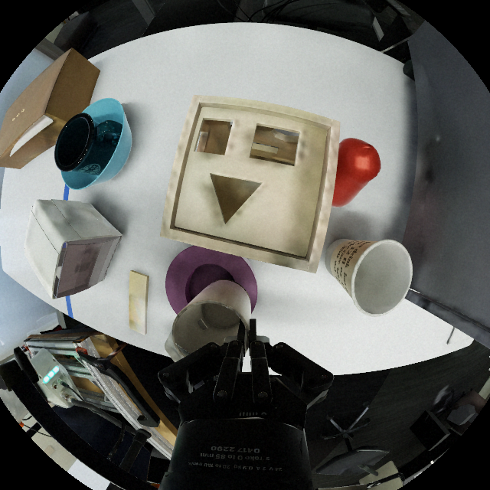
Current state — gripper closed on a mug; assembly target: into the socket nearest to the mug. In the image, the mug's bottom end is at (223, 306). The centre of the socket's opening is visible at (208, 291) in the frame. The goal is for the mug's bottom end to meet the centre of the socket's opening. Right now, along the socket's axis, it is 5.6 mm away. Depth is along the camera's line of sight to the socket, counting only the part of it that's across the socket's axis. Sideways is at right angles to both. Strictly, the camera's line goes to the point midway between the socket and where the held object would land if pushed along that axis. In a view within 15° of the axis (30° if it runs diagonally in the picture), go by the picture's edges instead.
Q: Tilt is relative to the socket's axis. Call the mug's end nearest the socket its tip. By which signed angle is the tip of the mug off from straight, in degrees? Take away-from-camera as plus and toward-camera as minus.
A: +5.0°
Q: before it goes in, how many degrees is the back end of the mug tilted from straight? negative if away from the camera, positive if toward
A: +5.0°
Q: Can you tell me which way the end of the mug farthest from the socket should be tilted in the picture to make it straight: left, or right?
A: Right
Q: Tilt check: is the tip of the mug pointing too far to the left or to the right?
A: right
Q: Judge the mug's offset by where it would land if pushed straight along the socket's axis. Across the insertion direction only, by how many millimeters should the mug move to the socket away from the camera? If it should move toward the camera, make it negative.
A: -6.8 mm
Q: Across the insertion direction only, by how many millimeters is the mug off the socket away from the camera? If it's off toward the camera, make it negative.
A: +6.8 mm
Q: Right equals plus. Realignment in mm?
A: -29.3 mm
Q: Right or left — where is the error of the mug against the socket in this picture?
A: Right
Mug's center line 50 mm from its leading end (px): (216, 318)
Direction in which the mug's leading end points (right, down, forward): [0.06, -0.01, 1.00]
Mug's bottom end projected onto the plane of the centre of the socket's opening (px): (224, 304)
